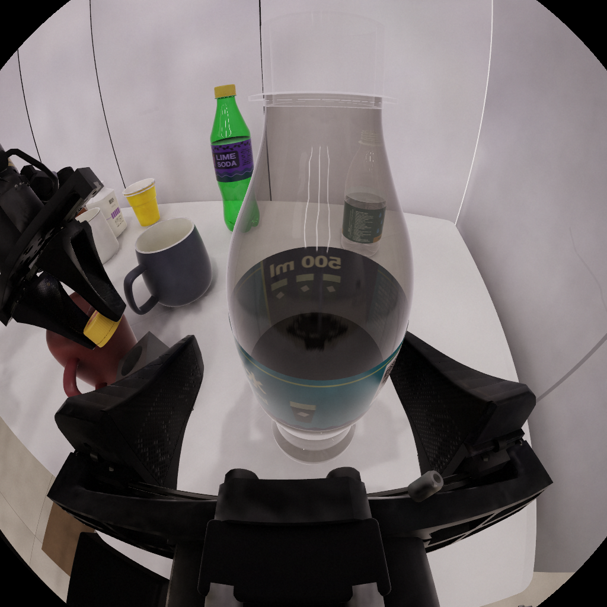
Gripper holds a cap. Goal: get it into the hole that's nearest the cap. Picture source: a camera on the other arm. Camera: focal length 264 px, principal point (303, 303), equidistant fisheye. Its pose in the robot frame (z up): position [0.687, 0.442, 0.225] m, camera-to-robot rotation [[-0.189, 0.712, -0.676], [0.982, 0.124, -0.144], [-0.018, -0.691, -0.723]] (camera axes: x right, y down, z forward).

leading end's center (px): (110, 330)
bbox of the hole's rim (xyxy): [121, 345, 142, 376]
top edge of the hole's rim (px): (141, 345)
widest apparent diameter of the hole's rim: 35 px
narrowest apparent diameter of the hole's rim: 11 px
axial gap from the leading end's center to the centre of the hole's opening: 35.2 mm
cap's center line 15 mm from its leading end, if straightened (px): (96, 318)
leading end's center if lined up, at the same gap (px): (101, 336)
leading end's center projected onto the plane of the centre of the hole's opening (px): (142, 357)

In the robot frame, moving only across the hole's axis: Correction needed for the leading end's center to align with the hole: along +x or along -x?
+x

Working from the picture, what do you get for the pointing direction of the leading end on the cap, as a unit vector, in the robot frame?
[-0.07, 0.45, -0.89]

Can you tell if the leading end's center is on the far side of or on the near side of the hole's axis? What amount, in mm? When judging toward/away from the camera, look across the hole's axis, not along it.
Can't tell exactly from this view: somewhere between 24.0 mm to the near side and 12.0 mm to the near side. A closer look or another angle would help.

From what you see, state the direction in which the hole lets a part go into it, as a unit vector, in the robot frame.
[-0.03, 0.46, -0.89]

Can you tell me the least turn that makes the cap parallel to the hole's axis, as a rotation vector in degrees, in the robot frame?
[0, -2, -1]

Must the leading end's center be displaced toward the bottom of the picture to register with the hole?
yes

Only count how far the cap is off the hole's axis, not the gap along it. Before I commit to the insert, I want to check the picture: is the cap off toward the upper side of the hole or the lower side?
It's off toward the upper side in the picture.
